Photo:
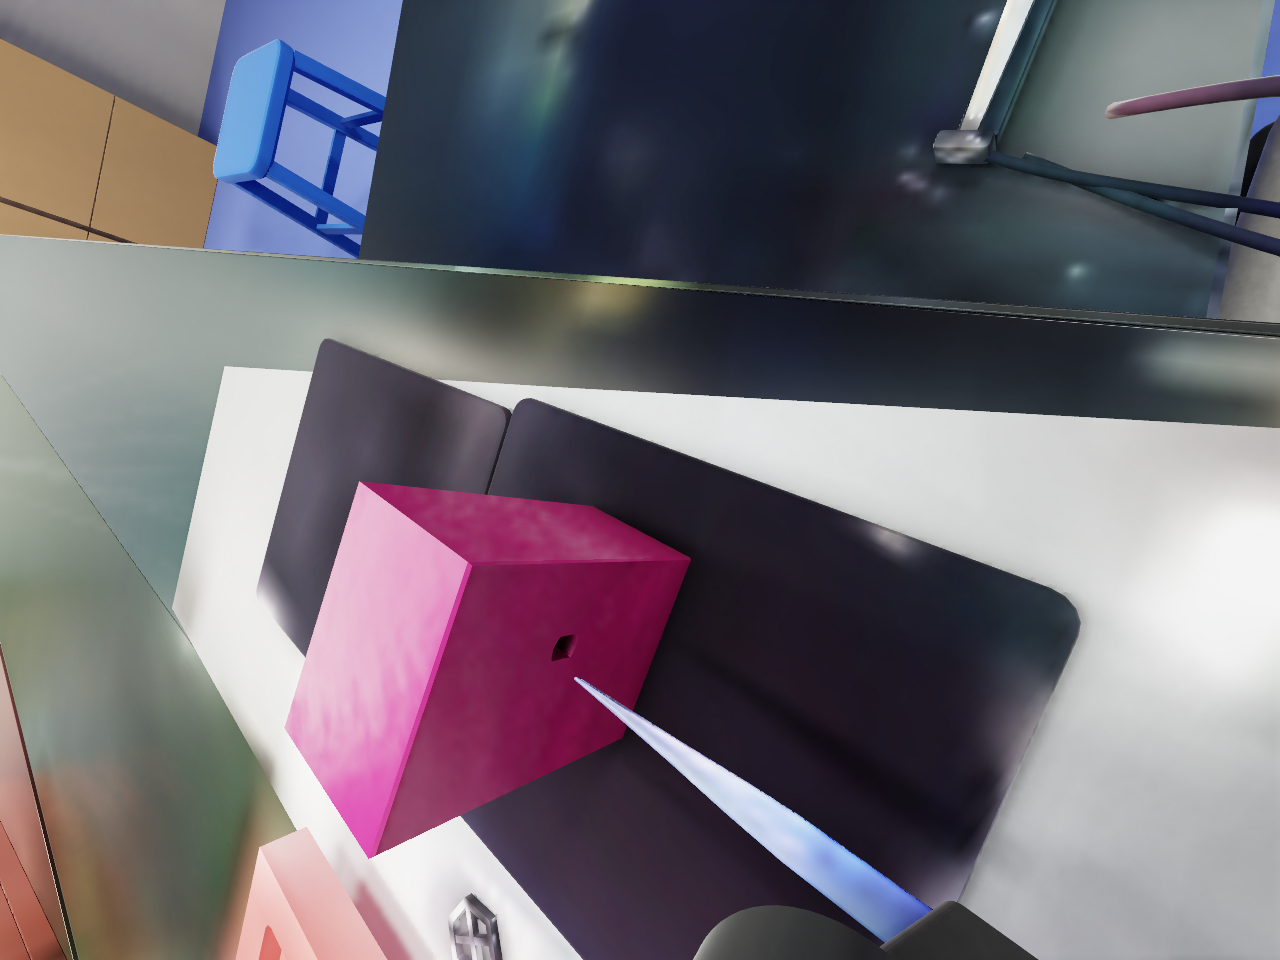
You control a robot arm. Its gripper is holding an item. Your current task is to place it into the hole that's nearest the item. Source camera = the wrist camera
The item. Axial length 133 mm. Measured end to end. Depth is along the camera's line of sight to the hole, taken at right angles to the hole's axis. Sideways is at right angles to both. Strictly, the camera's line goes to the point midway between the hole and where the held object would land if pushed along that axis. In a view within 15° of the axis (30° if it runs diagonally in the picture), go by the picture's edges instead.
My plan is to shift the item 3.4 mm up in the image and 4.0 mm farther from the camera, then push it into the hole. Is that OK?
No. Tilt the item's tail end 10 degrees closer to the camera, pivoting on its leading end. Then make that move, and push it straight in.
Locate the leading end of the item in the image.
[578, 679]
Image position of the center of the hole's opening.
[564, 647]
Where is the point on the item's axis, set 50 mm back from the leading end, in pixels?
[802, 847]
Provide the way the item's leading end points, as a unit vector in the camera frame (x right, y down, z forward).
[-0.81, -0.42, 0.42]
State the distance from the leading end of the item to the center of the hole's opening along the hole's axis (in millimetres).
9.7 mm
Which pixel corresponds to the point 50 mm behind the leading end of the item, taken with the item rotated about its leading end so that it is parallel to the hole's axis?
[799, 855]
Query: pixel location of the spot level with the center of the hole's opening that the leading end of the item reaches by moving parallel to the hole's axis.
[547, 654]
